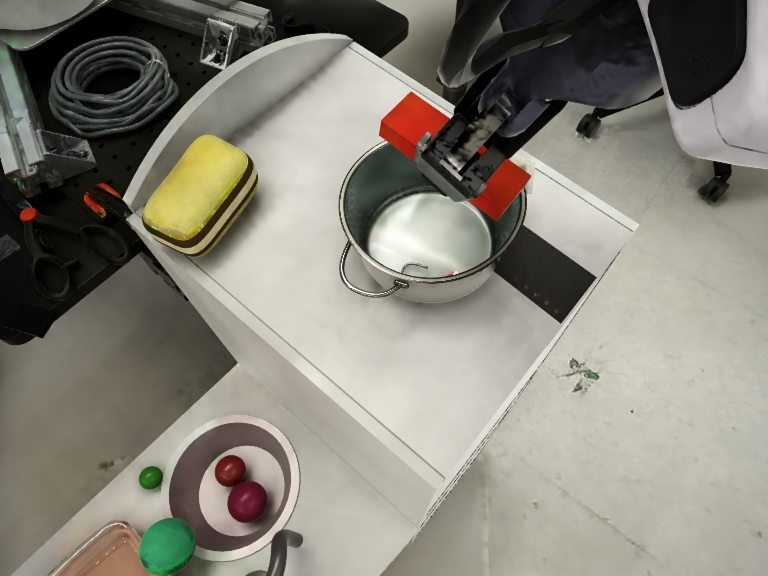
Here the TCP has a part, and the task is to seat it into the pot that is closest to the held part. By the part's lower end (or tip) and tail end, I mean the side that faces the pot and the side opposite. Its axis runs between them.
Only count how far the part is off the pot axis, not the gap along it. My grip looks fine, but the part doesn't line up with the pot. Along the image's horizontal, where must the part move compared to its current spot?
To the left of it.
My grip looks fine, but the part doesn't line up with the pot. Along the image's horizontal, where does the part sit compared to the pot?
To the right of it.
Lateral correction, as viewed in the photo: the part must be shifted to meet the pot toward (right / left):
Left
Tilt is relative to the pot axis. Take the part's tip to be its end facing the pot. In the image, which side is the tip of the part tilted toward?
Left
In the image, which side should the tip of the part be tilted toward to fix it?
Right
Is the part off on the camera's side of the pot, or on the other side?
the other side
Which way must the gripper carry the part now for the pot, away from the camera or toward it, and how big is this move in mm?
Toward the camera, 1.5 mm.
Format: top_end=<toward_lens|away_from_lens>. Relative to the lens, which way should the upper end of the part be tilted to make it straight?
top_end=away_from_lens
